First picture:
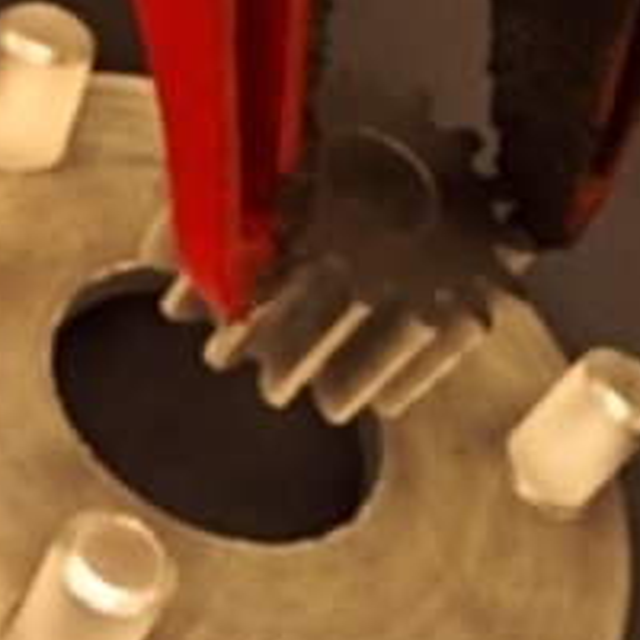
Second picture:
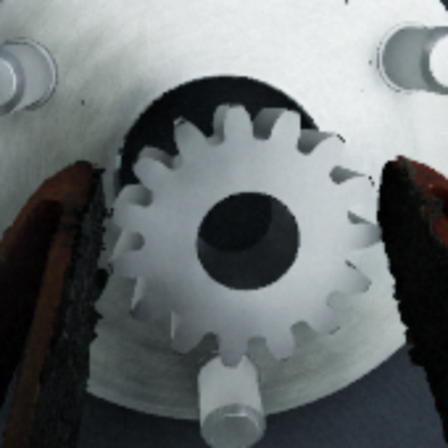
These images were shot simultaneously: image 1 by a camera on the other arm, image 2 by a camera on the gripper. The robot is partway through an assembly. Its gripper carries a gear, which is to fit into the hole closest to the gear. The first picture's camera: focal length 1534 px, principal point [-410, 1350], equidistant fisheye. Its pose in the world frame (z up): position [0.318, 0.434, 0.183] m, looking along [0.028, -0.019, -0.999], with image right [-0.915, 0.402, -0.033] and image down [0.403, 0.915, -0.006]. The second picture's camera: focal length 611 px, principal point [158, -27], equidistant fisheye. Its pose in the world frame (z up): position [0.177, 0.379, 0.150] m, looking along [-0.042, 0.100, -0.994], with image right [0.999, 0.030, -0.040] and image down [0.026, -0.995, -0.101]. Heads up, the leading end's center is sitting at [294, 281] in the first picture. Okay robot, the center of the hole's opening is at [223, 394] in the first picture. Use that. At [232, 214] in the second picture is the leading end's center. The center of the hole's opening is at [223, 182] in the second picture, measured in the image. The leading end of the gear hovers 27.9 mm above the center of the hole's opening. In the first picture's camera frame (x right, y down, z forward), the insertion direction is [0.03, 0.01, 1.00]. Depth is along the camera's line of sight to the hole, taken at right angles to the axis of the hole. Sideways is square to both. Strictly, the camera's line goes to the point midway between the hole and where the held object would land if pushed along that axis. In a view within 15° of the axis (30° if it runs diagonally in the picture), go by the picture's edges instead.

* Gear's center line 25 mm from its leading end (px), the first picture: [378, 179]
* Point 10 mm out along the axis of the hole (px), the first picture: [246, 355]
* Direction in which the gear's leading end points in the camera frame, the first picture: [-0.01, -0.11, 0.99]
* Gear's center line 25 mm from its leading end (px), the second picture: [248, 241]
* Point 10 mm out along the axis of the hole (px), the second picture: [226, 193]
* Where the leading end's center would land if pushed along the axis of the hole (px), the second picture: [223, 180]
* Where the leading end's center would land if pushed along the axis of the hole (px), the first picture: [226, 396]
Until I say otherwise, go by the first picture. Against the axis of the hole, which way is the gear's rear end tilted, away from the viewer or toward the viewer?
Toward
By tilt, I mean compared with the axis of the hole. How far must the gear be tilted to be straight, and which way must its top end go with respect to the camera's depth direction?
4 degrees, top end away from the camera
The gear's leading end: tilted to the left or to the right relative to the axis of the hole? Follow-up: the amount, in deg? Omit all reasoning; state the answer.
Left, 5°
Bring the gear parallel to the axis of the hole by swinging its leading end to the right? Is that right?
Yes
